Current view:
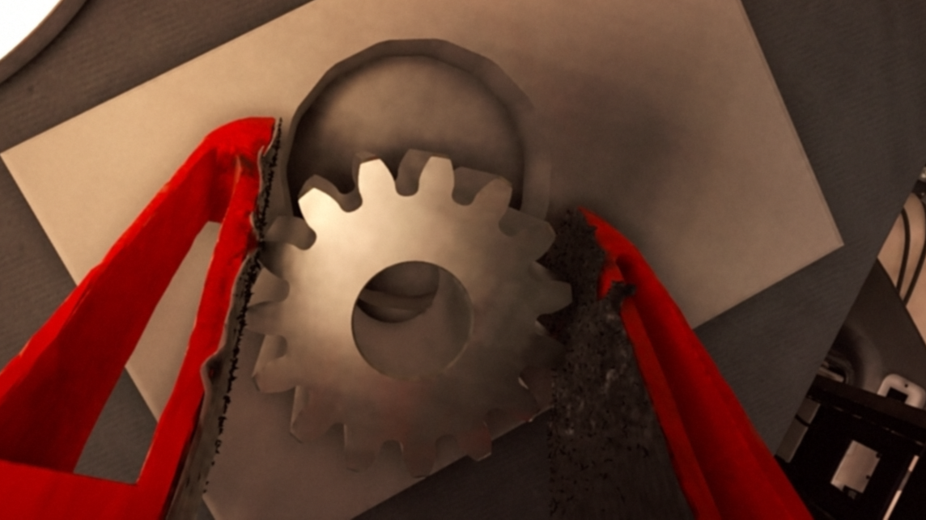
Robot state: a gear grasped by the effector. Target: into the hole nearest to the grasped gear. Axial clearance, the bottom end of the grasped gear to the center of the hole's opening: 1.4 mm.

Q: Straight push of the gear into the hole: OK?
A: Not yet. Swing the gear's rear end 4° up in the image, pivoting on its leading end. Move the gear 4 mm right and 17 mm up in the image. Then slide it straight in.
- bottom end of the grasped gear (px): (394, 278)
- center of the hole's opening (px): (419, 176)
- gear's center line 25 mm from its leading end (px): (412, 319)
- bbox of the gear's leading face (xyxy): [262, 149, 518, 401]
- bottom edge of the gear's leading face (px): (393, 401)
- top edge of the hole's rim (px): (419, 37)
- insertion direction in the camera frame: [-0.12, -0.07, 0.99]
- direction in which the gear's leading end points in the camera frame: [-0.12, -0.14, 0.98]
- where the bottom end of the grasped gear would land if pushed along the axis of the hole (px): (393, 277)
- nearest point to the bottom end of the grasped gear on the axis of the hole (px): (420, 176)
